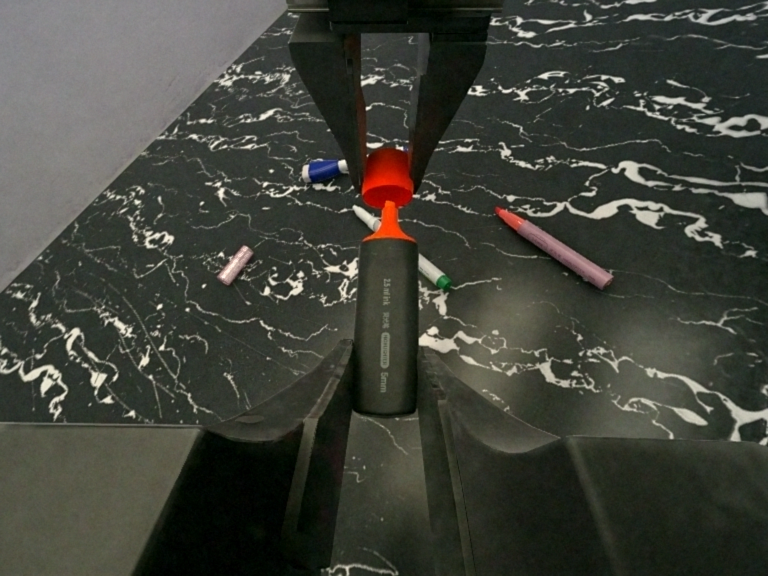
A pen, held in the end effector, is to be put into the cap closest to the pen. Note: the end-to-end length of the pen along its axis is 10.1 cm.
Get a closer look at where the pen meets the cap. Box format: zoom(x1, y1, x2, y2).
zoom(340, 140, 470, 270)
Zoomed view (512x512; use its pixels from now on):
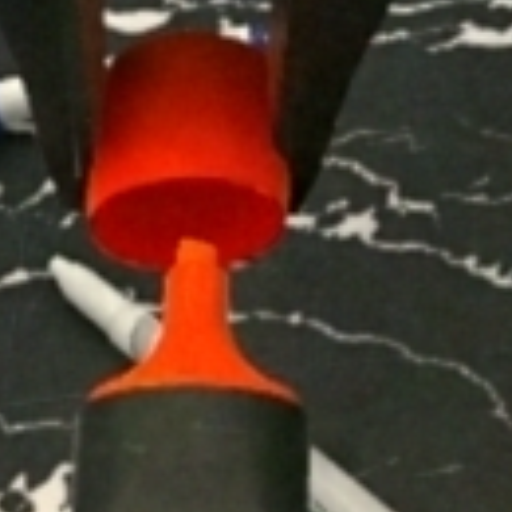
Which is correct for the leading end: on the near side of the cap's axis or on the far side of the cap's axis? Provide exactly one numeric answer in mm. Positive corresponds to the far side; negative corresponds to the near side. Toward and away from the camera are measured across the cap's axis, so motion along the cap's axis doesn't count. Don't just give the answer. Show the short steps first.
Leading end at [197, 239], cap at [187, 225]
Gap along the axis ≈ 11.2 mm
Pushed straight in, it lands at [198, 178]
Its miss has a component of 46.3 px to the near side
Scale that way ≈ 5.86 px/mm
Offset = 46.3 / 5.86 = 7.9 mm
Answer: -7.9
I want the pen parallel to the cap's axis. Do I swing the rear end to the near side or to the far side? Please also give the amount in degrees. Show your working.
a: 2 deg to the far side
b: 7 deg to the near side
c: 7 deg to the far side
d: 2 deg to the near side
If it were straight, the pen would be seen about 43° from end-on
It's seen about 50° from end-on
Its rear end leans 50 - 43 = 7° to the far side, so its leading end points to the near side
Answer: b
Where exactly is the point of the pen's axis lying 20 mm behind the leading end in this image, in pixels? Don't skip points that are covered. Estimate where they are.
[193, 371]
